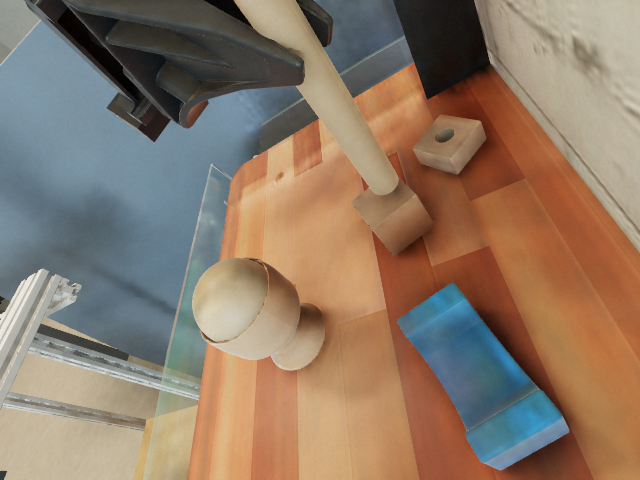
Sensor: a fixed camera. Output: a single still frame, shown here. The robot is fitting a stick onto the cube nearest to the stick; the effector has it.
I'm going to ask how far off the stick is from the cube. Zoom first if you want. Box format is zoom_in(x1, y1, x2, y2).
zoom_in(280, 60, 470, 250)
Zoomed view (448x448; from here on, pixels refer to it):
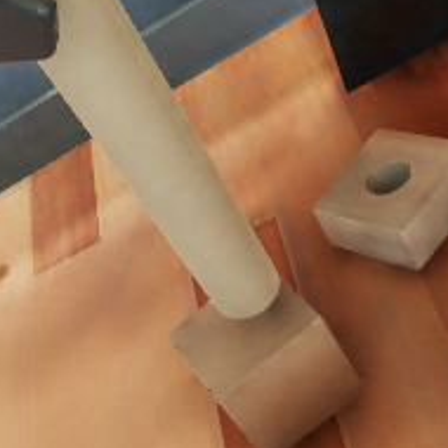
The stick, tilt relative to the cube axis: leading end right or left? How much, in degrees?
Left, 1°
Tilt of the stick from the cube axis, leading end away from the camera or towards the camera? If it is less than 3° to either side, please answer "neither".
Away
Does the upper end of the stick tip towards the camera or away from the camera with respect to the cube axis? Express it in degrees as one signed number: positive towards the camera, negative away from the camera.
10
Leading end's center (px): [246, 290]
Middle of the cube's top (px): [239, 326]
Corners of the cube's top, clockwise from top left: [165, 334], [259, 257], [323, 316], [216, 401]
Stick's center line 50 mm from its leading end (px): [155, 142]
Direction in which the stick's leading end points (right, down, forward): [0.47, 0.40, 0.79]
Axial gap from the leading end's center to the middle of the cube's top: 8 mm
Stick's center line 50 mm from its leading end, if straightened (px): [134, 124]
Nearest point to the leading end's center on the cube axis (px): [224, 305]
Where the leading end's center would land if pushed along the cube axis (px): [260, 310]
